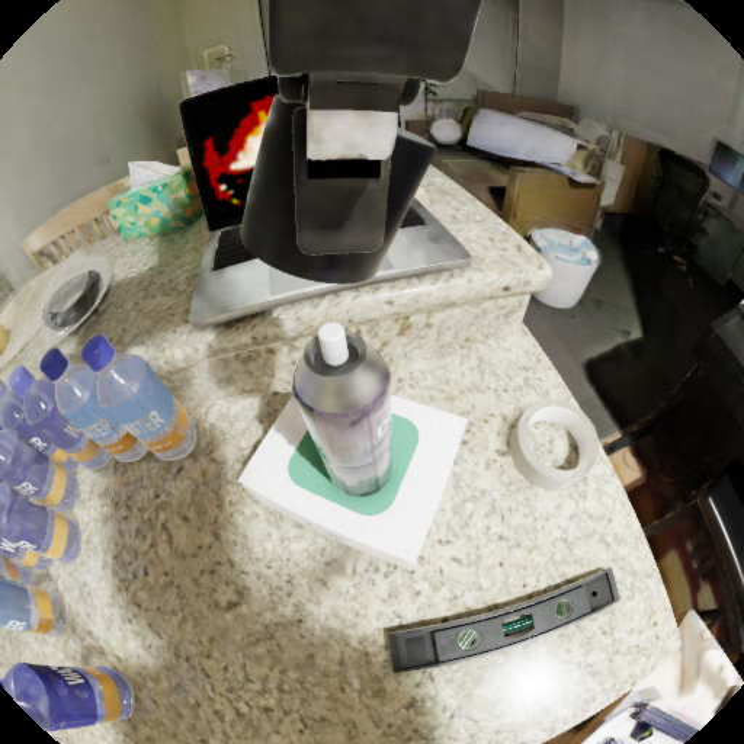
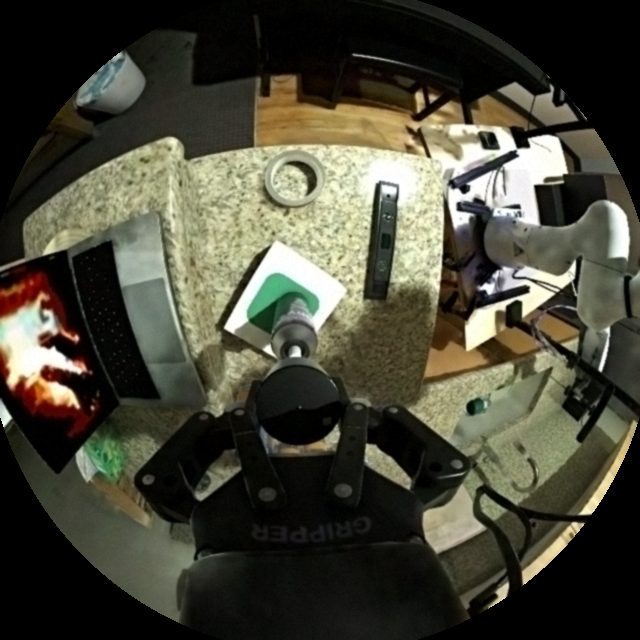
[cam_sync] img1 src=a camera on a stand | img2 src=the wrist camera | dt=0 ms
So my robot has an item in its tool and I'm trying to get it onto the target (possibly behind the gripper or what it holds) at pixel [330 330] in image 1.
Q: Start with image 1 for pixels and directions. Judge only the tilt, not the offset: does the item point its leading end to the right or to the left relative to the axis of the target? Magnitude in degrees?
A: Left, 25°

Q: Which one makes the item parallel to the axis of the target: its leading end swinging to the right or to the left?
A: Right

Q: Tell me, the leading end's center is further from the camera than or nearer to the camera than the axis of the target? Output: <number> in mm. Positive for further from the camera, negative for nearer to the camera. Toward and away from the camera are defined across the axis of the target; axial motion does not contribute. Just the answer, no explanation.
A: 0

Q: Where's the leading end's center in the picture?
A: (312, 242)

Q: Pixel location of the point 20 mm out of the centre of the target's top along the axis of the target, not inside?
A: (323, 294)

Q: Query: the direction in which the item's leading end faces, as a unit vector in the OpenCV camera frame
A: [-0.36, 0.65, 0.67]

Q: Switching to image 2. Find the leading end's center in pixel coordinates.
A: (297, 389)

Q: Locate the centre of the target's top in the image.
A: (295, 359)

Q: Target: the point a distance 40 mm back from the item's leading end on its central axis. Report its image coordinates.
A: (298, 404)

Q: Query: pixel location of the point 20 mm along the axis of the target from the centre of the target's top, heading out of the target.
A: (295, 371)

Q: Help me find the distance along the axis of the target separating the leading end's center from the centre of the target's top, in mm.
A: 44 mm

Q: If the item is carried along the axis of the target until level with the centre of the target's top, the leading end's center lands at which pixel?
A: (295, 359)

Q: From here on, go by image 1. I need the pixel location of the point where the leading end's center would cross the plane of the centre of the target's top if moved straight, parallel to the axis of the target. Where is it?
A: (330, 331)
